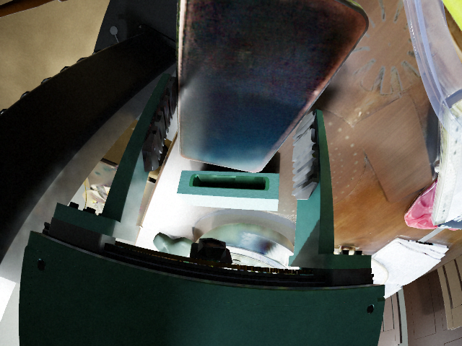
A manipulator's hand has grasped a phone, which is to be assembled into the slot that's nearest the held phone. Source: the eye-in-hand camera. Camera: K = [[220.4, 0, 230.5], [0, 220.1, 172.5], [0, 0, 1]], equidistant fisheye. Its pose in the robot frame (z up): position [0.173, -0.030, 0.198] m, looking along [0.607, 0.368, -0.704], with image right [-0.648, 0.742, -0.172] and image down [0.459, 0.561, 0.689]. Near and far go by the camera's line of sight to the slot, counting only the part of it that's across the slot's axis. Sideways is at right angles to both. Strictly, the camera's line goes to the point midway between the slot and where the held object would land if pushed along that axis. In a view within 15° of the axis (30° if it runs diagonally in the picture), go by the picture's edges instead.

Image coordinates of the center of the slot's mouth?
(228, 182)
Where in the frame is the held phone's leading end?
(219, 162)
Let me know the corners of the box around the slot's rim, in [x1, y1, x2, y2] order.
[192, 174, 265, 189]
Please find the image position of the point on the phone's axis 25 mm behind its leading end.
(224, 149)
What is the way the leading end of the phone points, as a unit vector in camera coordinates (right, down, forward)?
[-0.18, 0.37, 0.91]
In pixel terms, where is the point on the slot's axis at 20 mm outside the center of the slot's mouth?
(224, 173)
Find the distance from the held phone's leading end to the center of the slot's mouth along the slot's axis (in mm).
43.3
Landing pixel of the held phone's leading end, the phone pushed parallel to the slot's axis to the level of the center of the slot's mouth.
(228, 182)
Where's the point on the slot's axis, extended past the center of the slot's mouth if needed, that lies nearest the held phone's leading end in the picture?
(219, 162)
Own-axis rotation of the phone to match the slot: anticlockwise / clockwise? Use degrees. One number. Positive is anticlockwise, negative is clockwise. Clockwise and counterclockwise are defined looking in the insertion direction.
1
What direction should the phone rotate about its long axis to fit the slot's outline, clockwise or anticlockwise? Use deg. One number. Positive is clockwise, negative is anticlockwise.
-1
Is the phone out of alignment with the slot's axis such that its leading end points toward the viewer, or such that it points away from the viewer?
away
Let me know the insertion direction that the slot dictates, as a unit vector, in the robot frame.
[0.63, 0.70, -0.34]
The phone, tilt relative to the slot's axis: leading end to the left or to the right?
left
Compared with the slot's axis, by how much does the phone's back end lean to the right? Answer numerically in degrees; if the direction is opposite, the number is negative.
17
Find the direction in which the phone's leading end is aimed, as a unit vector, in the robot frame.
[0.84, 0.41, -0.35]
